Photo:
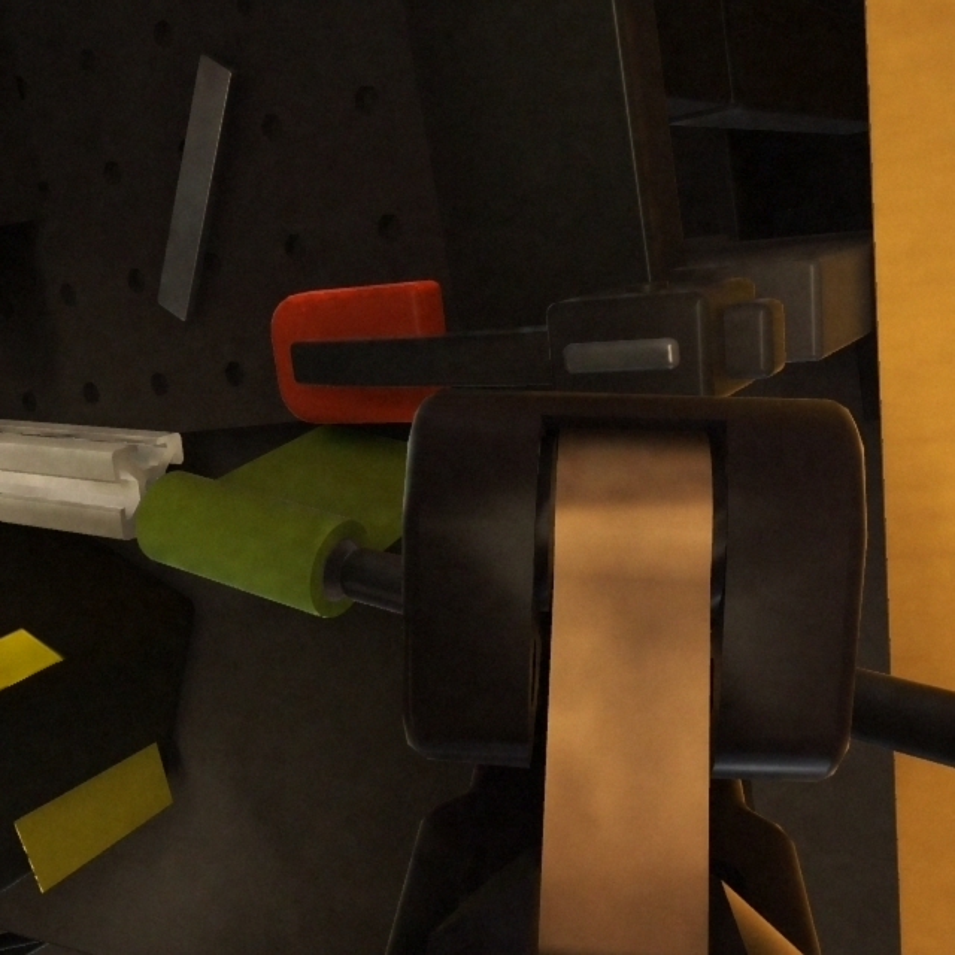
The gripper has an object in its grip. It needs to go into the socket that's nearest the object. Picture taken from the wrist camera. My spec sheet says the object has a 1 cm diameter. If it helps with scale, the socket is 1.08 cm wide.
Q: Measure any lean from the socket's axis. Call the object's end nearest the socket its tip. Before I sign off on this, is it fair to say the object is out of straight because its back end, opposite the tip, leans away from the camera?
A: No
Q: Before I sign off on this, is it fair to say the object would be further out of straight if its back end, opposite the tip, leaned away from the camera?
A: No
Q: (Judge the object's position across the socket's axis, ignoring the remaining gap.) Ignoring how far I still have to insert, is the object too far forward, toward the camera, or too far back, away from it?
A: It's too far back.
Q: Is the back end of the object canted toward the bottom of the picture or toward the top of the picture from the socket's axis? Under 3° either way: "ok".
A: ok
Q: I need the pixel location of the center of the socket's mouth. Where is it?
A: (341, 569)
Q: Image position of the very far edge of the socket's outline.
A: (356, 573)
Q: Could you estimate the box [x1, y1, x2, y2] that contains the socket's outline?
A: [323, 540, 358, 597]
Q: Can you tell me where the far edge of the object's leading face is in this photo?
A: (363, 575)
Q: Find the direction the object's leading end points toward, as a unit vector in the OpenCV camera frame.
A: [-0.83, -0.16, 0.53]
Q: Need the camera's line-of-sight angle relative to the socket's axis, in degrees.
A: 56.8
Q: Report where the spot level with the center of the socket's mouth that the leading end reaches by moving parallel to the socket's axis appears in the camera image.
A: (347, 570)
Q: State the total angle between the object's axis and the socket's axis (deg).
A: 5.0
